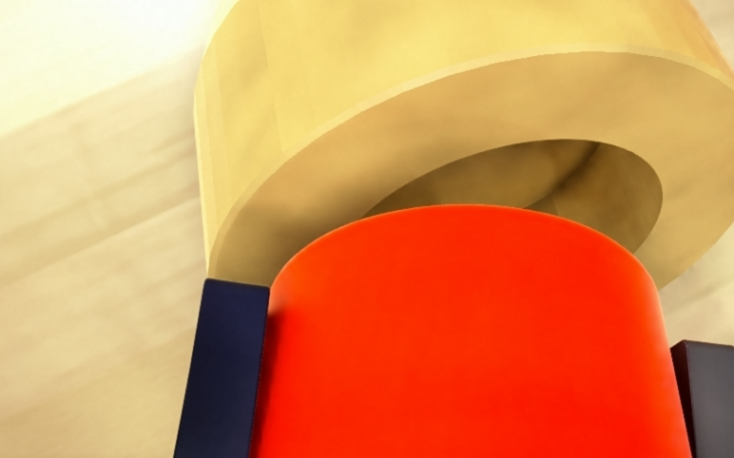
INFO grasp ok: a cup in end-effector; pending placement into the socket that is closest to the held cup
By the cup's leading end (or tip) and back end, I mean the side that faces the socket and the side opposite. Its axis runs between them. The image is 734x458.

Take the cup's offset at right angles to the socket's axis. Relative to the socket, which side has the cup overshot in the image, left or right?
Left
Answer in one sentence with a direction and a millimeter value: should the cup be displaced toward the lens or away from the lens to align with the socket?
It should be displaced 12 mm away from the lens.
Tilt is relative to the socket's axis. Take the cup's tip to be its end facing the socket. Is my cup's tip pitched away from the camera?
Yes.
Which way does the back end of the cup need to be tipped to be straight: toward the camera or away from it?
The back end needs to be tipped away from the camera.
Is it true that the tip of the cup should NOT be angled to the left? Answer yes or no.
no
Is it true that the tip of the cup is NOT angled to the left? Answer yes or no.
yes
